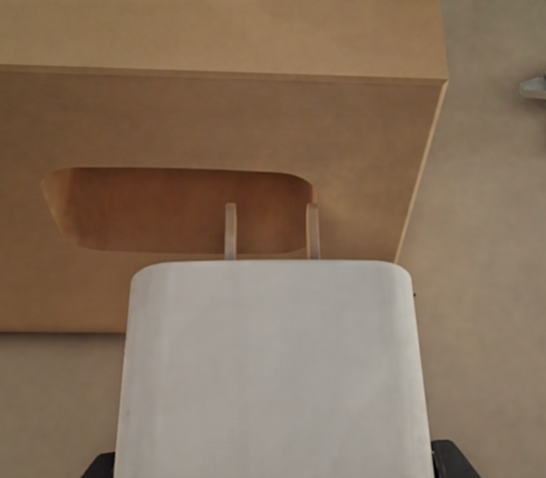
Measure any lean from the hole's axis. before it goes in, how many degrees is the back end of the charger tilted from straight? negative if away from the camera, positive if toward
+2°
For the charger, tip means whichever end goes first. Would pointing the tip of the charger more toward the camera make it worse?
No
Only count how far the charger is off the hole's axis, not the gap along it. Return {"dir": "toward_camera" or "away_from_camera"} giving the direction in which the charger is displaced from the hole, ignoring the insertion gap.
{"dir": "toward_camera"}
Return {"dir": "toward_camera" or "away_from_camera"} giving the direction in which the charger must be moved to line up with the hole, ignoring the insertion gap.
{"dir": "away_from_camera"}
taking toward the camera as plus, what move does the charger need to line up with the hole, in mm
-5.6 mm
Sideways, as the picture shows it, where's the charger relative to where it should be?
Too far right
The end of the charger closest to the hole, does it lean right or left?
It leans left.
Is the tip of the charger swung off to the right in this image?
No.
